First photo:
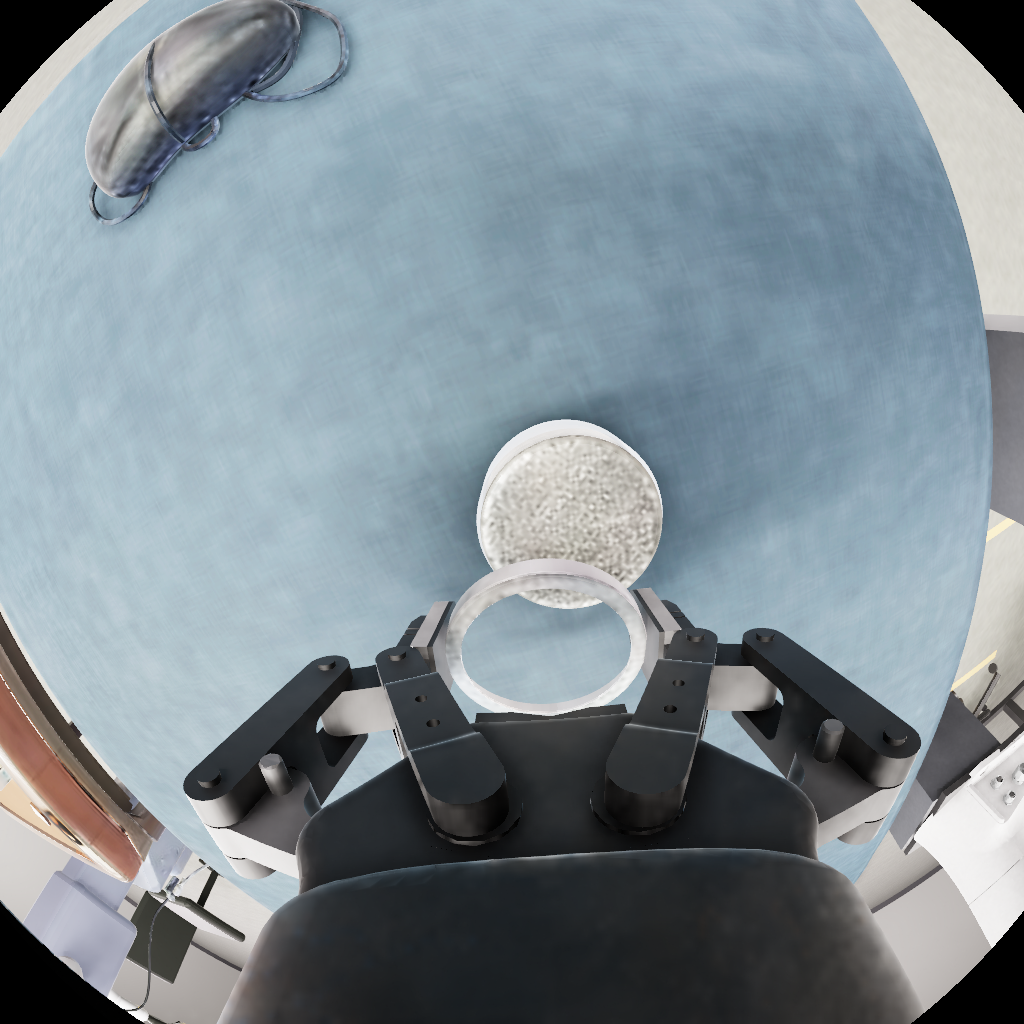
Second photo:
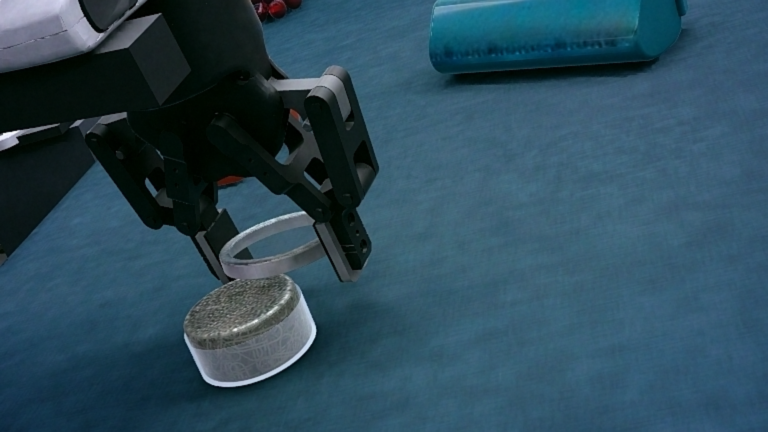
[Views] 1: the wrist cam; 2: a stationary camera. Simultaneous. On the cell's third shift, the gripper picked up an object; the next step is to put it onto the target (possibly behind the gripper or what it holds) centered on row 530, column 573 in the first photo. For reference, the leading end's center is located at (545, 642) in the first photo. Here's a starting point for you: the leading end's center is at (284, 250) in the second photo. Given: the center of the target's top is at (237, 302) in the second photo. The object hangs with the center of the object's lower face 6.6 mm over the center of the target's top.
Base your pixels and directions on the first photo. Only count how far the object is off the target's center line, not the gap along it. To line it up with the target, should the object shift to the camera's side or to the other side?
the camera's side
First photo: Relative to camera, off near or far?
Far
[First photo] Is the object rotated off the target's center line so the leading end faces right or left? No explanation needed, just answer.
Right
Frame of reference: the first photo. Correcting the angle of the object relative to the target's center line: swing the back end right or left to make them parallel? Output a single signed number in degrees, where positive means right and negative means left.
2
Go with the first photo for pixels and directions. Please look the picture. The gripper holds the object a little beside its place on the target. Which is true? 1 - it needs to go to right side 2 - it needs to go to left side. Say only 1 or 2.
1
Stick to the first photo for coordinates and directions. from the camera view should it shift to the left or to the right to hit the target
to the right
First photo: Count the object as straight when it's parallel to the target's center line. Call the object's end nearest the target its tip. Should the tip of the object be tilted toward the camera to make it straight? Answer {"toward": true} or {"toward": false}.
{"toward": false}
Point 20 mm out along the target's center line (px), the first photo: (582, 557)
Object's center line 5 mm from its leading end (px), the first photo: (546, 652)
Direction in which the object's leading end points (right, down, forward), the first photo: [0.02, -0.41, 0.91]
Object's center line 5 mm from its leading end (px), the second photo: (281, 241)
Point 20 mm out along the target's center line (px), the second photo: (221, 266)
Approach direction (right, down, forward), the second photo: [0.32, 0.86, 0.39]
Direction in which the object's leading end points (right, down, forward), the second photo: [0.27, 0.91, 0.32]
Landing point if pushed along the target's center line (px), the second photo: (289, 261)
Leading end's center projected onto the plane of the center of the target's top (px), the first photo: (544, 630)
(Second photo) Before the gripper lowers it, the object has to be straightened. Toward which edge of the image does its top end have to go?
Left
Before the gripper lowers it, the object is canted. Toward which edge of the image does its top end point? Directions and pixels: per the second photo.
Right
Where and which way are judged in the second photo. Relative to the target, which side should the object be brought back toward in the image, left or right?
Left
